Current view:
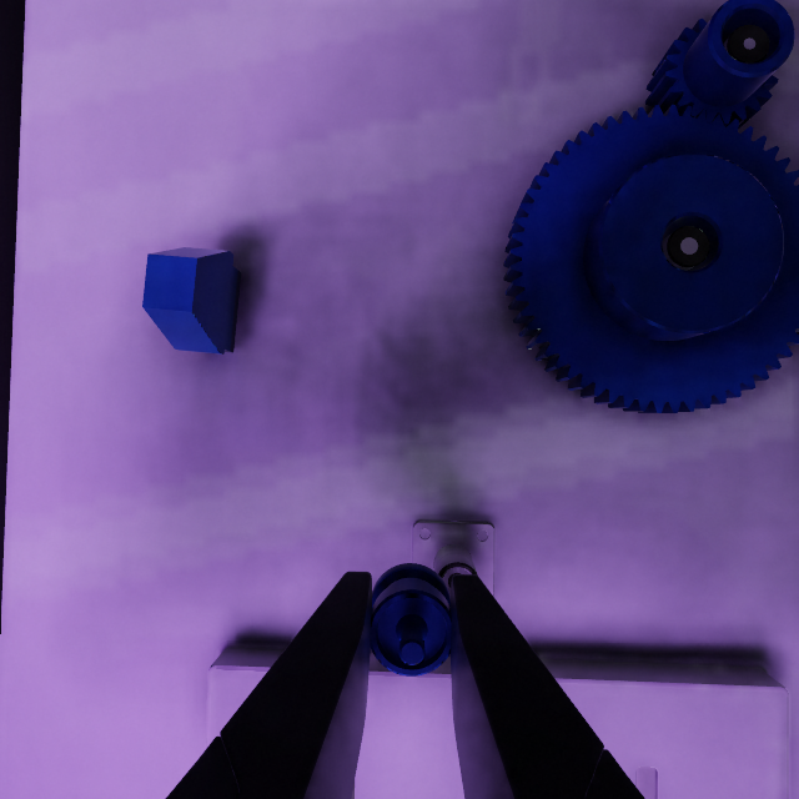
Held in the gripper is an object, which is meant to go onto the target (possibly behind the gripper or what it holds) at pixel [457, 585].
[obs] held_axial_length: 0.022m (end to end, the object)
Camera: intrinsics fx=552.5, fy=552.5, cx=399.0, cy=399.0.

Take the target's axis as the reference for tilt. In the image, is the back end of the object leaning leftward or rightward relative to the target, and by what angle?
Rightward, 2°

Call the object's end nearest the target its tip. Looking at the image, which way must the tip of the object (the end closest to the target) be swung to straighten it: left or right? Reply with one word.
right

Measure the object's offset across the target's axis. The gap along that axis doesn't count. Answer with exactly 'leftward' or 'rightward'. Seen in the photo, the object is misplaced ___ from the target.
leftward

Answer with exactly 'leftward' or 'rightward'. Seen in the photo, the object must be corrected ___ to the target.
rightward

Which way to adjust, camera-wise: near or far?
Near.

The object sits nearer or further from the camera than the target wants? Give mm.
Further, 1 mm.
